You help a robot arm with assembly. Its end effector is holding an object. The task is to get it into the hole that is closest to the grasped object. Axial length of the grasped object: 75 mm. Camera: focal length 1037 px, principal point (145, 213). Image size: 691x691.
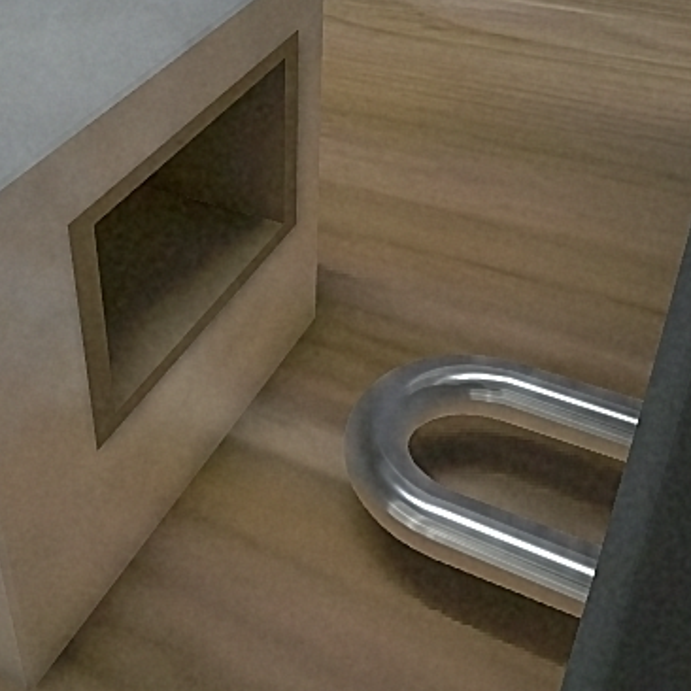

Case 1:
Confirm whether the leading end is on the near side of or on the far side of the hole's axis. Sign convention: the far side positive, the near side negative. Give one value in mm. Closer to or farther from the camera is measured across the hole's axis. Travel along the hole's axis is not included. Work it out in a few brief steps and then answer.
Leading end at (353, 409), hole at (205, 224)
Gap along the axis ≈ 18.9 mm
Pushed straight in, it lands at (227, 364)
Its miss has a component of 63.3 px to the far side
Scale that way ≈ 3.05 px/mm
Offset = 63.3 / 3.05 = 20.8 mm
=> +20.8
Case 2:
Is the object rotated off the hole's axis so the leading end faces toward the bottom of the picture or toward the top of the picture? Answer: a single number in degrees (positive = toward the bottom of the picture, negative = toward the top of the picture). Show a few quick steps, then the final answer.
Leading end at (353, 409)
30 mm back along its center line: (592, 493)
If it were straight, that would be at (592, 495)
The difference has a component of 2.3 px toward the top of the picture
At about 8.53 px/mm, that's 2.3 / 8.53 = 0.3 mm
Its back end leans asin(0.3 / 30) = 1° that way, so its leading end points toward the bottom of the picture
=> +1
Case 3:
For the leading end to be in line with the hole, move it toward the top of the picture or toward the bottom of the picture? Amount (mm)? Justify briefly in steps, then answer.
Leading end at (353, 409), hole at (205, 224)
Gap along the axis ≈ 18.9 mm
Pushed straight in, it lands at (227, 364)
Its miss has a component of 125.8 px toward the bottom of the picture
Scale that way ≈ 7.57 px/mm
Offset = 125.8 / 7.57 = 16.6 mm
=> Up, 16.6 mm
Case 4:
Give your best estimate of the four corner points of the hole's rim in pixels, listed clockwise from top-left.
(93, 224), (285, 57), (284, 224), (115, 413)
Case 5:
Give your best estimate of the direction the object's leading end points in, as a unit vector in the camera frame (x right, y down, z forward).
[-0.84, -0.24, 0.48]
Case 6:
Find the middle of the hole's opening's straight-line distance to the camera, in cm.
12.9 cm
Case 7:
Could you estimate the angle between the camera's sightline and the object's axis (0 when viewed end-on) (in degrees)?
75 degrees
